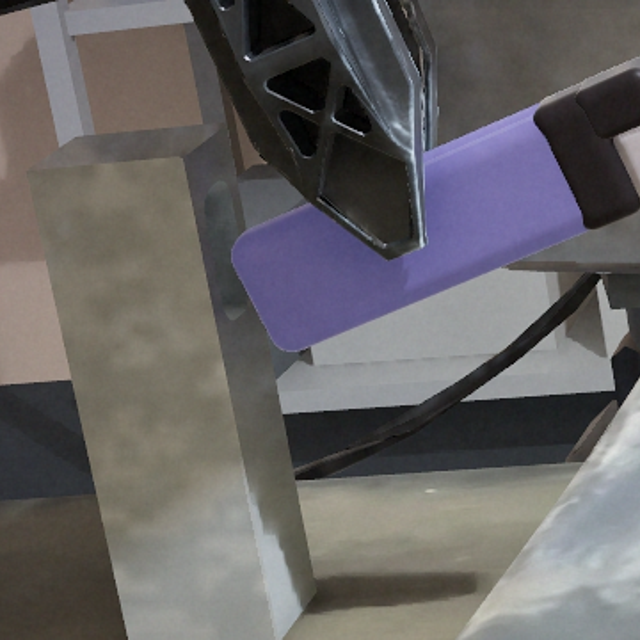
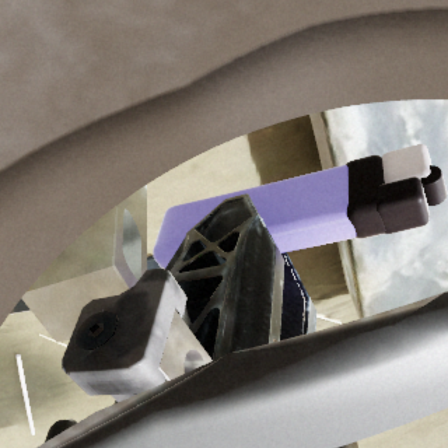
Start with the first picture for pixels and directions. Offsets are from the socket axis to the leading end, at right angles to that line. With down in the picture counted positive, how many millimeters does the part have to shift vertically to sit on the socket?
-8 mm

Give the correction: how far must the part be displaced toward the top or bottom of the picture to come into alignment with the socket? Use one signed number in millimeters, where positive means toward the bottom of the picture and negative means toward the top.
-8 mm

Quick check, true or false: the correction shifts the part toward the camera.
False

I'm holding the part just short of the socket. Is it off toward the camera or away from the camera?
It's off toward the camera.

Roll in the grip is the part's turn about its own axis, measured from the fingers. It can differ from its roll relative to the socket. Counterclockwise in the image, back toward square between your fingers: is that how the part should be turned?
No

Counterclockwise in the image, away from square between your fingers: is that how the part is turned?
Yes

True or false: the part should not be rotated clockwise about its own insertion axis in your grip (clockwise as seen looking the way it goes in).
False

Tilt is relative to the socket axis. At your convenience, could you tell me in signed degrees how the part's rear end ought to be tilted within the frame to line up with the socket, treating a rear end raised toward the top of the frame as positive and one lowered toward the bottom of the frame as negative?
-18°
